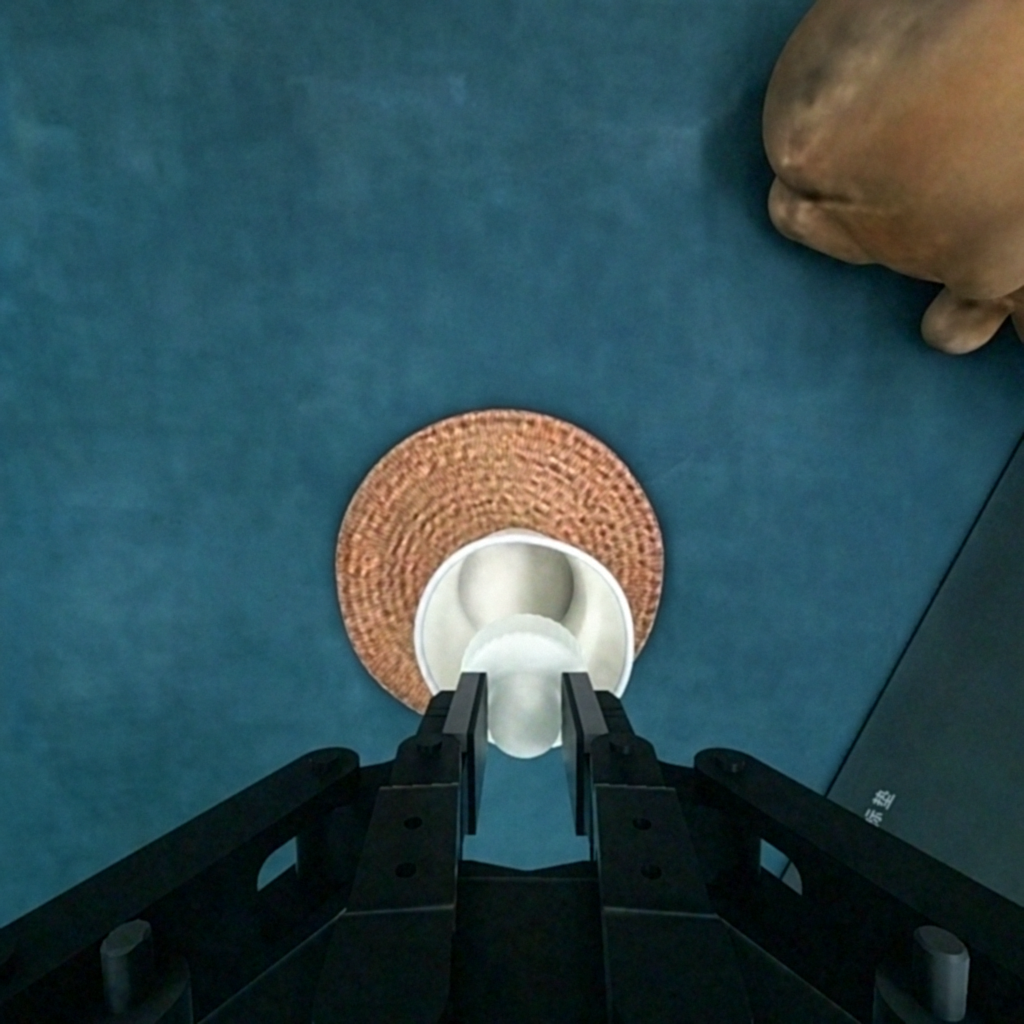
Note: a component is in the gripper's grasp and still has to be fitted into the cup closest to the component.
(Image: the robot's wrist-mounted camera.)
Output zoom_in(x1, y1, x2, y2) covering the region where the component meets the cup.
zoom_in(300, 420, 690, 810)
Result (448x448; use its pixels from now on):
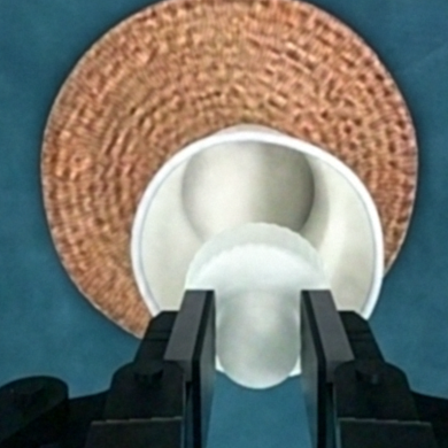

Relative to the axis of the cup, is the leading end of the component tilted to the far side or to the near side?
near side

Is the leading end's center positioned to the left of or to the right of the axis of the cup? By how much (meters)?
0.0014 m left

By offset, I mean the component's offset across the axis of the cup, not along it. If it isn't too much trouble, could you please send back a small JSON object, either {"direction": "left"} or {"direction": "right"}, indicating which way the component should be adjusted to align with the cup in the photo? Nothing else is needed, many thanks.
{"direction": "right"}

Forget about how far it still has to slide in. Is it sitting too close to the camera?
No

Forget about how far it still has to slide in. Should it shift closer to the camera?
Yes

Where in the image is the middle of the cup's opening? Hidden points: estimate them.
(257, 258)

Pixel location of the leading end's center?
(257, 289)

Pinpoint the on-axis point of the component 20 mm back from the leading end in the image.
(257, 331)

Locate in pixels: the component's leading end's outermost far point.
(268, 352)

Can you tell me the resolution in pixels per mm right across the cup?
3.5

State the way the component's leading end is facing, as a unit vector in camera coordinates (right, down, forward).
[0.01, -0.23, 0.97]

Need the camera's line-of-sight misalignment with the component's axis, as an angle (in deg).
29

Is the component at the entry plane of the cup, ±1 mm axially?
no

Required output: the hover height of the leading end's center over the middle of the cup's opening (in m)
0.0115

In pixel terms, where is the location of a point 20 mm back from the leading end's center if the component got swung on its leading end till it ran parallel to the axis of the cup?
(262, 321)

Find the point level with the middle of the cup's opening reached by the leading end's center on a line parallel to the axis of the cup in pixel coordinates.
(254, 273)
